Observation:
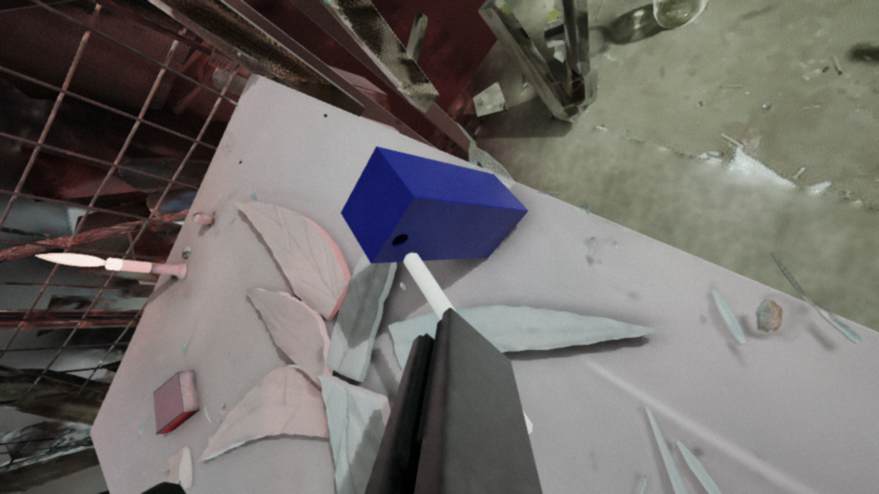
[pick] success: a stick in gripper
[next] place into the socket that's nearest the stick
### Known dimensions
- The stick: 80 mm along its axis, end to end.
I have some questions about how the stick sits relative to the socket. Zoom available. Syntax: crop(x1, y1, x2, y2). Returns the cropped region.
crop(380, 220, 480, 320)
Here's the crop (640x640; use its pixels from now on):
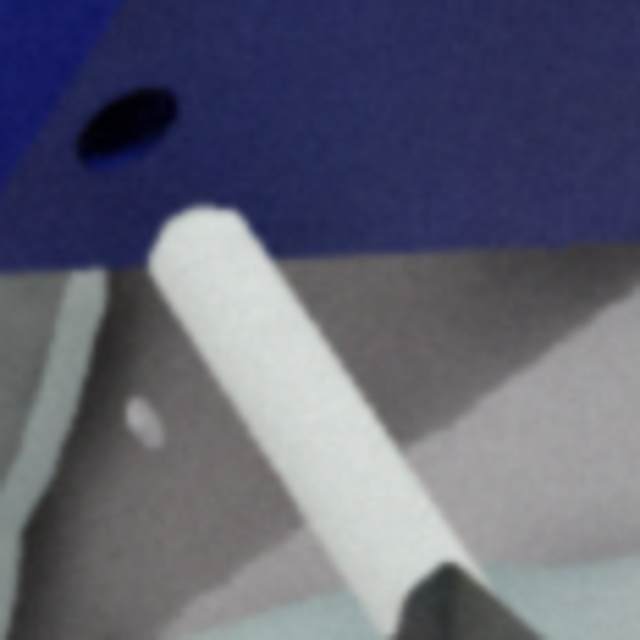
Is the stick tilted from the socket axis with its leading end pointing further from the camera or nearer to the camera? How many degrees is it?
0°
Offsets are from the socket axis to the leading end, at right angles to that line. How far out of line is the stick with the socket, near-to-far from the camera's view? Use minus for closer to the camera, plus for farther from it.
+2 mm
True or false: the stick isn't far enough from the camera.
False
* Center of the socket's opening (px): (126, 129)
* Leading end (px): (185, 228)
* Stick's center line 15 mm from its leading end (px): (298, 402)
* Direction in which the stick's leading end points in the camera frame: [-0.51, -0.72, 0.47]
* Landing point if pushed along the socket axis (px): (130, 147)
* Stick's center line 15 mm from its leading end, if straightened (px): (300, 401)
